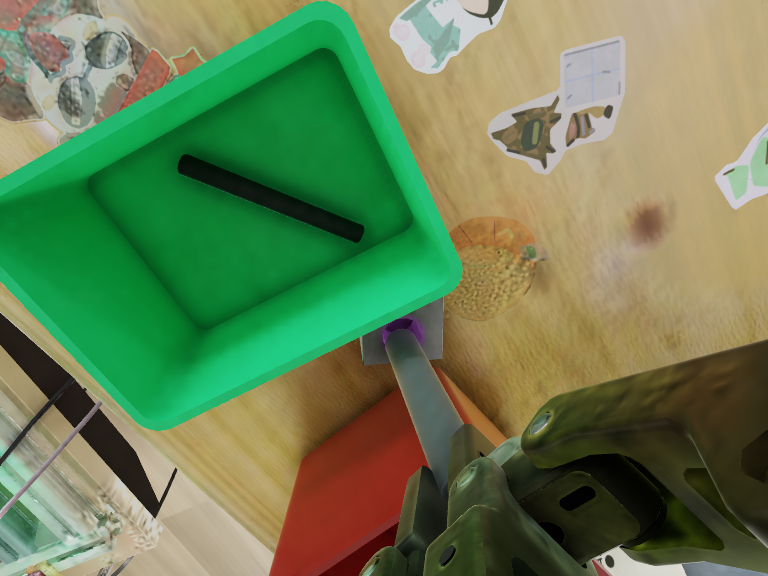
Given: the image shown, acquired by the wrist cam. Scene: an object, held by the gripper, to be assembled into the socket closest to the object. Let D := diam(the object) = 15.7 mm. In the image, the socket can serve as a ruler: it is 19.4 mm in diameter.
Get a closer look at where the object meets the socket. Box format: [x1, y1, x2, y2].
[320, 260, 480, 420]
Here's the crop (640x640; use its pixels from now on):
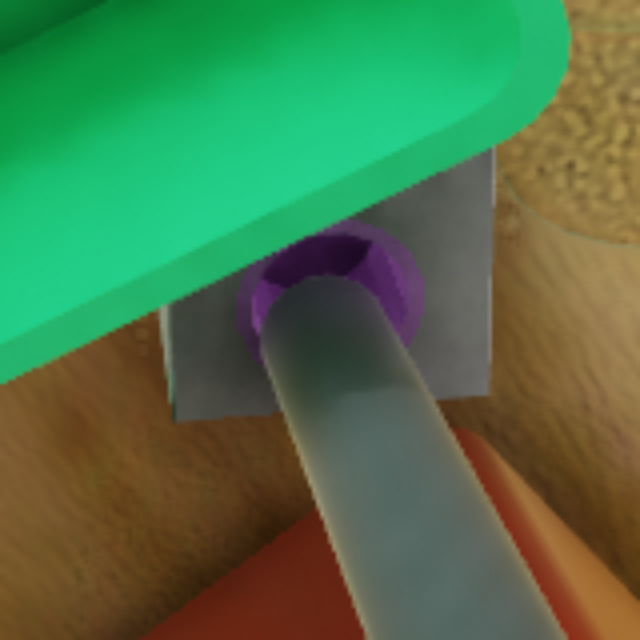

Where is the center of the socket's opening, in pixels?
[330, 304]

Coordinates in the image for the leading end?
[321, 330]

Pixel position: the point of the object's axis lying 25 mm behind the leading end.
[362, 418]

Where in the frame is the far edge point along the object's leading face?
[338, 385]

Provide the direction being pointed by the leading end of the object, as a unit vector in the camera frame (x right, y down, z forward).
[-0.15, -0.28, 0.95]

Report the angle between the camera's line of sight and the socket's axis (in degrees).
30

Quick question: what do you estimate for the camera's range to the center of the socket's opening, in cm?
22.7 cm

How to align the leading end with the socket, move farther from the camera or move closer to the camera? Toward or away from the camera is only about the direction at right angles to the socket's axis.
Closer

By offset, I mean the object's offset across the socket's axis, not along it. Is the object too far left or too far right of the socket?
left

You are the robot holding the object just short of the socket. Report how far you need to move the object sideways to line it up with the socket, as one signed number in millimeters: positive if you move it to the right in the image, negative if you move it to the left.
+2.0 mm

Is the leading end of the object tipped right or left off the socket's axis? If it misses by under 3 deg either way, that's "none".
Left

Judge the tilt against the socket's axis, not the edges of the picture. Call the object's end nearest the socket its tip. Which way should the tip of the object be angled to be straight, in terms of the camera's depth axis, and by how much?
Toward the camera, 6°

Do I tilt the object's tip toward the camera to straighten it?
Yes.
